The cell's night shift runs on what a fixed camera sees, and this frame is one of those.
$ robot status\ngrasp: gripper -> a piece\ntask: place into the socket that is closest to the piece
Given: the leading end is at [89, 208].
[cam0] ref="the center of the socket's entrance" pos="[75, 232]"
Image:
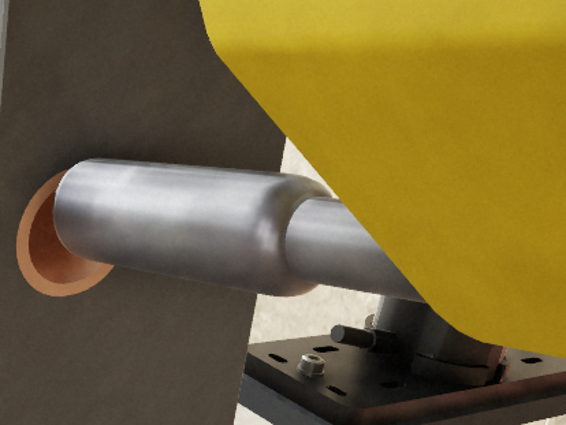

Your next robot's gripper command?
Swing the piece's back end 12° down in the image and 4° away from the camera, pivoting on its leading end. Move the piece 4 mm down in the image and 2 mm away from the camera. Then slide it straight in.
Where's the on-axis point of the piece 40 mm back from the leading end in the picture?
[320, 238]
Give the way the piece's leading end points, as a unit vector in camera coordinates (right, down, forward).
[-0.61, -0.17, 0.77]
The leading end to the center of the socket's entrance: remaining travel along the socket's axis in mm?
2 mm
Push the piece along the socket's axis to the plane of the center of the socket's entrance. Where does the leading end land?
[80, 203]
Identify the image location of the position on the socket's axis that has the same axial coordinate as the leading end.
[85, 237]
